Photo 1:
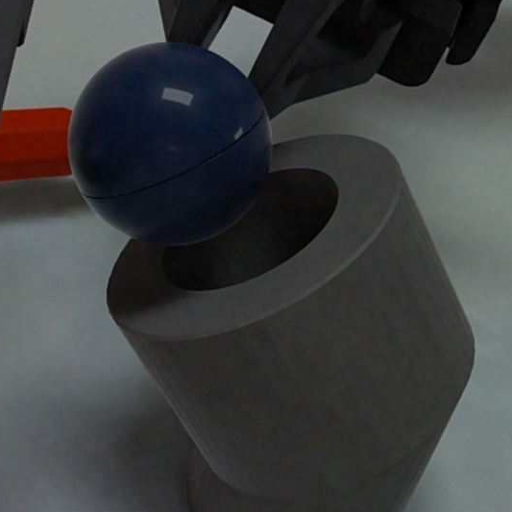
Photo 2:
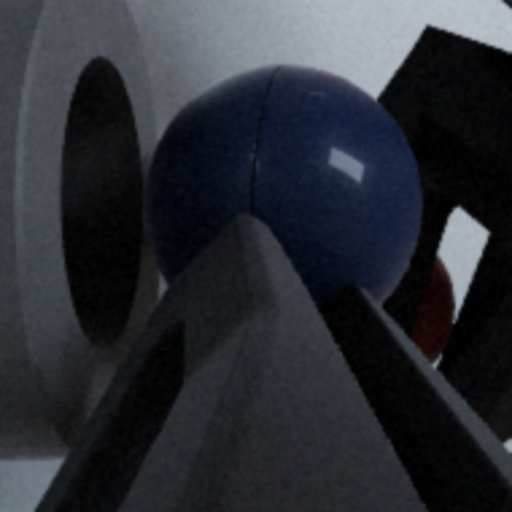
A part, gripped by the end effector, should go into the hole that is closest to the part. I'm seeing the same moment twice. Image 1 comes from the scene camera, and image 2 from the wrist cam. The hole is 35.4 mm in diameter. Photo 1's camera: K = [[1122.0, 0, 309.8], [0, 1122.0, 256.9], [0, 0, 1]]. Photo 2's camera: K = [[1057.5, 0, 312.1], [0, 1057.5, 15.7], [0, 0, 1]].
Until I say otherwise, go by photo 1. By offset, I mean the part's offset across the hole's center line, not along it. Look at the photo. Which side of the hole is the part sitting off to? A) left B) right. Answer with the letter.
A
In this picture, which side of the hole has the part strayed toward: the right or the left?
It has strayed toward the left.
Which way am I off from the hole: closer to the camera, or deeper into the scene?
Closer to the camera.
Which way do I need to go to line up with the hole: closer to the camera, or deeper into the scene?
Deeper into the scene.
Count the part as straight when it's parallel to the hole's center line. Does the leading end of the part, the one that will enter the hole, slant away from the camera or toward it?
toward
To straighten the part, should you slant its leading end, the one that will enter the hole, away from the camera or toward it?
away
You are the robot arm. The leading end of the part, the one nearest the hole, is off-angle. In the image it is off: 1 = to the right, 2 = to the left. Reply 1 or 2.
2
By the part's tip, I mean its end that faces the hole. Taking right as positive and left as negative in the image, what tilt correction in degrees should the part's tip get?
3°
